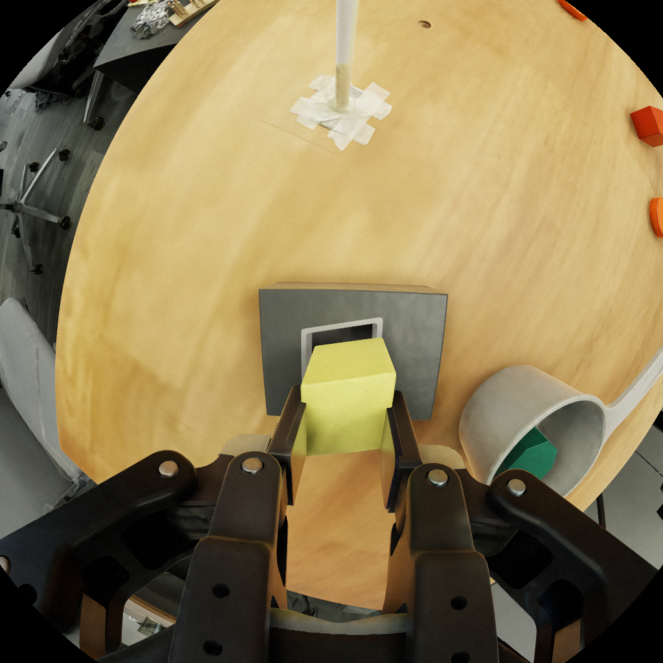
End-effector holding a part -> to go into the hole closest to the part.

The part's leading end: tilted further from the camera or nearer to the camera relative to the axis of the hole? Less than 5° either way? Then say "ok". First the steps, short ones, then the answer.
If it were straight, the part would be seen about 23° from end-on
It's seen about 26° from end-on
Its back end leans 26 - 23 = 3° further from the camera, so its leading end points nearer to the camera
Answer: ok
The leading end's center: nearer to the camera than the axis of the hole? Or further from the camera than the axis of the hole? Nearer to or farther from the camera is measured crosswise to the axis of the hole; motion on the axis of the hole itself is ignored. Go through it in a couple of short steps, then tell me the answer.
Leading end at (347, 372), hole at (340, 362)
Gap along the axis ≈ 3.9 mm
Pushed straight in, it lands at (347, 368)
Its miss has a component of 6.3 px further from the camera
Scale that way ≈ 2.16 px/mm
Offset = 6.3 / 2.16 = 2.9 mm
Answer: further
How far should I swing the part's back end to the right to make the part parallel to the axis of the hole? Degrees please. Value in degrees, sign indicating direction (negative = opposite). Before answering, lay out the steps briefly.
Leading end at (347, 372)
30 mm back along its center line: (346, 412)
If it were straight, that would be at (347, 409)
The difference has a component of 0.3 px to the left
At about 3.12 px/mm, that's 0.3 / 3.12 = 0.1 mm
Its back end leans asin(0.1 / 30) = 0° that way
Answer: 0
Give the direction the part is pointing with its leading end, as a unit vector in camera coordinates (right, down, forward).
[0.06, -0.30, 0.95]
